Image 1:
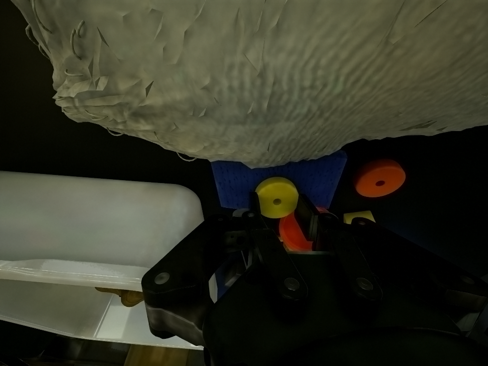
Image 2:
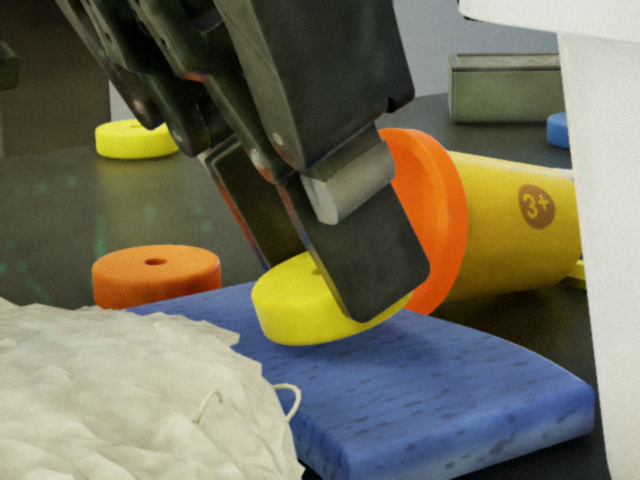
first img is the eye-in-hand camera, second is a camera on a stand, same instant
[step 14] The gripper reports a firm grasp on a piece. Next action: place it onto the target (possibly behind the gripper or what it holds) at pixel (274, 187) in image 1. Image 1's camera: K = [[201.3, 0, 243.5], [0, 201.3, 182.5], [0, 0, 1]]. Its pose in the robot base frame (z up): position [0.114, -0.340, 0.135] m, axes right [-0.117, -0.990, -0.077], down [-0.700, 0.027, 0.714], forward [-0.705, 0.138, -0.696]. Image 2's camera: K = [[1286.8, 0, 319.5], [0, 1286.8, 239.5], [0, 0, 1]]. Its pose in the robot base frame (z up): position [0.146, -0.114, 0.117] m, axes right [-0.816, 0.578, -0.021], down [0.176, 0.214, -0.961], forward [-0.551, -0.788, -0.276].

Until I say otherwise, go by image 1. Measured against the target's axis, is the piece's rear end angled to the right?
Yes
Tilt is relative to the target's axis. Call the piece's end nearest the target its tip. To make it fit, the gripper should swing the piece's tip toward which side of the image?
Right
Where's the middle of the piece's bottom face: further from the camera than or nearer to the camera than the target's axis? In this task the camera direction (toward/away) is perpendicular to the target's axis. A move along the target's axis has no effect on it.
Further
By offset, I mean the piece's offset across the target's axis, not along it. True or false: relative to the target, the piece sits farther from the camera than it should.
True
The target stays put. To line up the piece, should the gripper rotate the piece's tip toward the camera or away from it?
Rotate the tip 14° toward the camera.
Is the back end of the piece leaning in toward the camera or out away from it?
toward
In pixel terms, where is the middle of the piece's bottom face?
(275, 194)
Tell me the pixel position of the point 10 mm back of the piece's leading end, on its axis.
(277, 201)
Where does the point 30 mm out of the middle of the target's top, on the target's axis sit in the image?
(276, 215)
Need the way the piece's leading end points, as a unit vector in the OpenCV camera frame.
[-0.02, -0.52, 0.86]
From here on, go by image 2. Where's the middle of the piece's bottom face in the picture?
(338, 310)
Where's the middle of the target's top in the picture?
(333, 342)
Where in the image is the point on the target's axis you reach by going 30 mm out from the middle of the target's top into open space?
(331, 216)
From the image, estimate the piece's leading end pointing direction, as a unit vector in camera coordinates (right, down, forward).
[0.29, 0.91, 0.30]
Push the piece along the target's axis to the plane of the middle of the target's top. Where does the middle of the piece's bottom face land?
(339, 340)
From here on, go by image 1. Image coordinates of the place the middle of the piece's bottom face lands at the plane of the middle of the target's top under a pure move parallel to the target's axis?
(274, 188)
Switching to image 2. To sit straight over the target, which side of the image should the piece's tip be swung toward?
Left
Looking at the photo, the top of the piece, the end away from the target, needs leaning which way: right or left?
right
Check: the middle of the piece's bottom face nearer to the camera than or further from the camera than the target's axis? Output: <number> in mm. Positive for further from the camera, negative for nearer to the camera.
0.9
